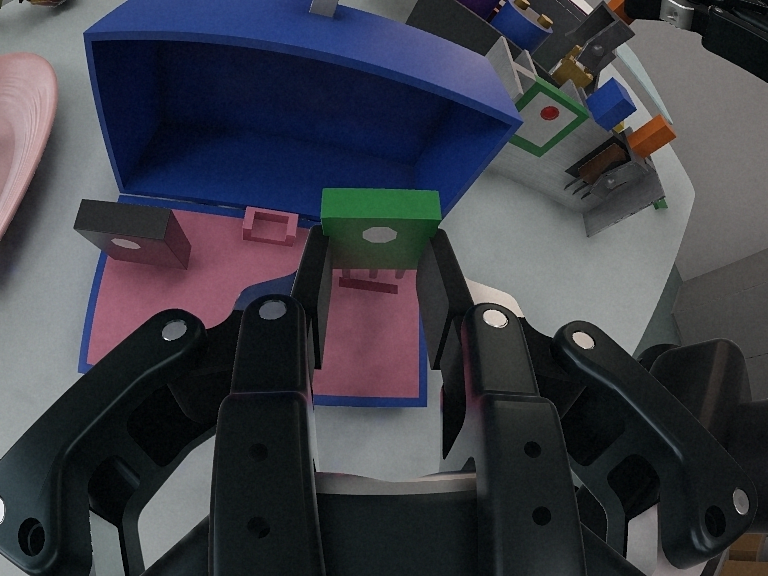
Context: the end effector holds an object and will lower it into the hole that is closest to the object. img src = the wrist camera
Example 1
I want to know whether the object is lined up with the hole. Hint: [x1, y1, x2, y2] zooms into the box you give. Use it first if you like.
[280, 130, 520, 370]
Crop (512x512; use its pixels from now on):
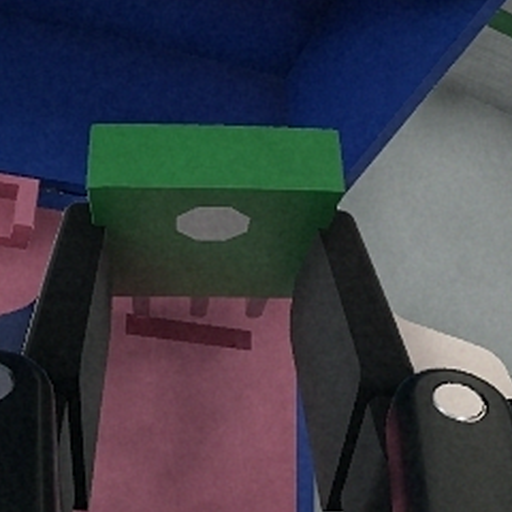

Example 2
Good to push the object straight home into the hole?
No. Tilt the object's tail end 17° to the right, pivoting on its leading end. Turn it 2° clockwise, as seen from its tail end. Shift the object 2 mm toward the bottom of the picture. Then slide it straight in.

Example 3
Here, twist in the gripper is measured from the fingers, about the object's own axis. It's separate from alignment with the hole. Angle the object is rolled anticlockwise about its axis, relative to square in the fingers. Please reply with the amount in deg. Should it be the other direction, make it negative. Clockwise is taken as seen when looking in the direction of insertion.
2
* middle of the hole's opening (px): [190, 332]
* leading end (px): [197, 315]
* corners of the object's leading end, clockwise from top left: [138, 310], [255, 311], [256, 320], [138, 320]
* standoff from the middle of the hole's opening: 3 mm
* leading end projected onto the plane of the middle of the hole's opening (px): [191, 321]
